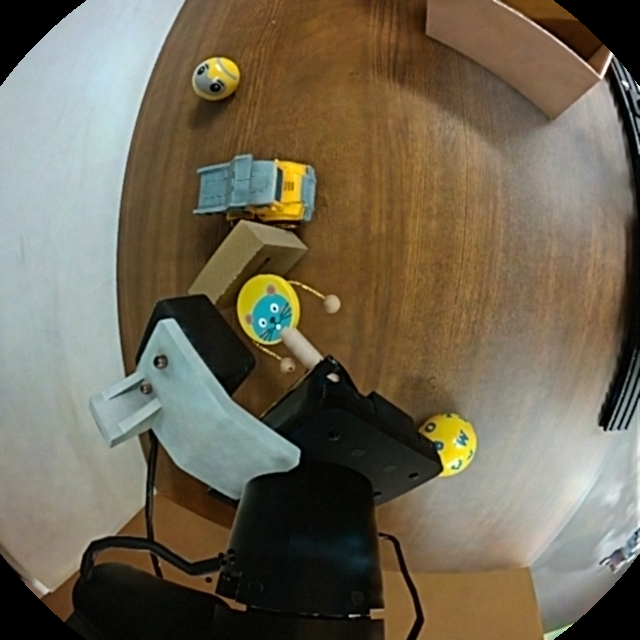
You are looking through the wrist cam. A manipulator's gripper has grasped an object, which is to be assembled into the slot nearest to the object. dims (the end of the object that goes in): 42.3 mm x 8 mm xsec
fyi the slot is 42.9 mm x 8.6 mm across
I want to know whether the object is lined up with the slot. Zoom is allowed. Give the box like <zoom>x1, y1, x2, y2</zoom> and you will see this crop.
<zoom>190, 250, 340, 400</zoom>
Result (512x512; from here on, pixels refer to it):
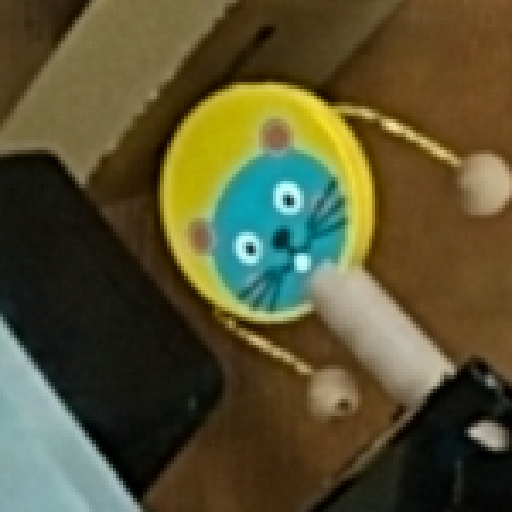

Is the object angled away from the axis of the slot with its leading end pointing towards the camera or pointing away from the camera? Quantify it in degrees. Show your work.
If it were straight, the object would be seen about 73° from end-on
It's seen about 65° from end-on
Its back end leans 73 - 65 = 8° towards the camera, so its leading end points away from the camera
Answer: 8° away

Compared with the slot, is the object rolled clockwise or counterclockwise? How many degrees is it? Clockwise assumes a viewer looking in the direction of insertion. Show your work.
Across its leading end, its midline runs from (172, 151) to (210, 95)
Matched to the slot, that would run from (171, 151) to (212, 95)
So it's rolled about 3° counterclockwise
Answer: 3° counterclockwise

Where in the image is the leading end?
(191, 123)

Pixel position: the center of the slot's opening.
(212, 92)

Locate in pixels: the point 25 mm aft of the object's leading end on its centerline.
(260, 201)

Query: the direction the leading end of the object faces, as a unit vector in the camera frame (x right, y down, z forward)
[-0.68, -0.71, 0.16]

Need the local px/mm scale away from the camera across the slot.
1.3

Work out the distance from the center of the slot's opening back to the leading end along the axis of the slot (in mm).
4.5

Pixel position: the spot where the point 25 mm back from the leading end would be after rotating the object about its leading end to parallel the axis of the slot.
(261, 205)

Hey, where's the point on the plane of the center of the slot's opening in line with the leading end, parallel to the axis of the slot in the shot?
(179, 109)
